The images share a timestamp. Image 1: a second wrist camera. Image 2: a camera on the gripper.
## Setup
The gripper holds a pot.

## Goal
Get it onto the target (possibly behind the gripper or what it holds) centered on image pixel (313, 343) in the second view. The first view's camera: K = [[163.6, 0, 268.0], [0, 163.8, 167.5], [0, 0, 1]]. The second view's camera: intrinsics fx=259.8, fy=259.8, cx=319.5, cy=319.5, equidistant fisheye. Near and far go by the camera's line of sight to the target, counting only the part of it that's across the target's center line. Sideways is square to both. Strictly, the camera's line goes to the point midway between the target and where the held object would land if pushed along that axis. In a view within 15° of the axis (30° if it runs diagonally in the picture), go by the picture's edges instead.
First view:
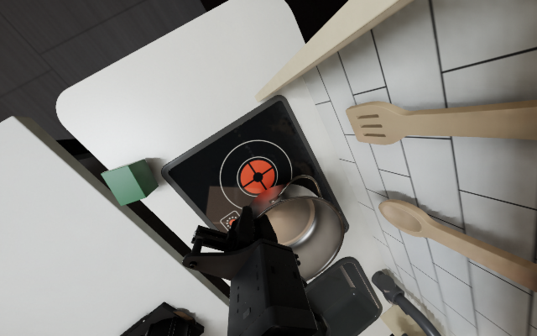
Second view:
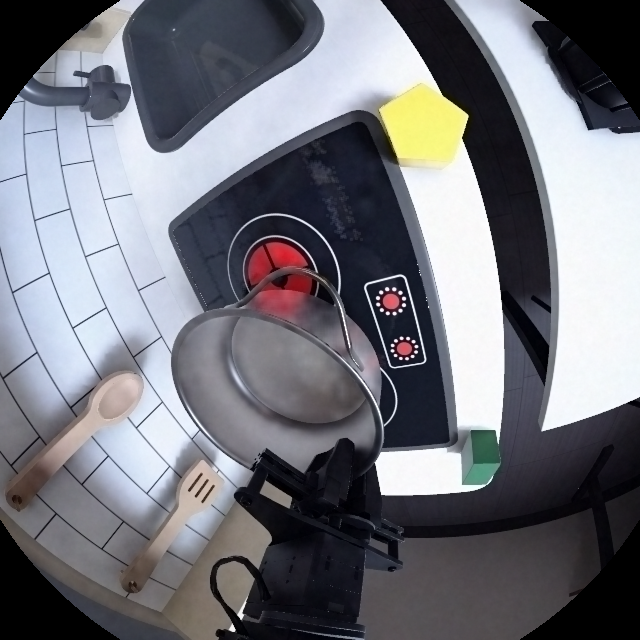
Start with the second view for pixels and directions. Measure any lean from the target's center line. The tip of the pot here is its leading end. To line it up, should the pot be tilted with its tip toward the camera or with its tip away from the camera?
Tilt it 4.7° with its tip toward the camera.
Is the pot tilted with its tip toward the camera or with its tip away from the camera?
It's tilted 4.7° with its tip away from the camera.
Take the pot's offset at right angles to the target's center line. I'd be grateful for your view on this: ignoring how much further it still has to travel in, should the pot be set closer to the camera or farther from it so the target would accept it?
farther
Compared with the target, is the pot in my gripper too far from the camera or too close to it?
It's too close to the camera.
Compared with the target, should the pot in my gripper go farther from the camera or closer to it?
It should go farther from the camera.
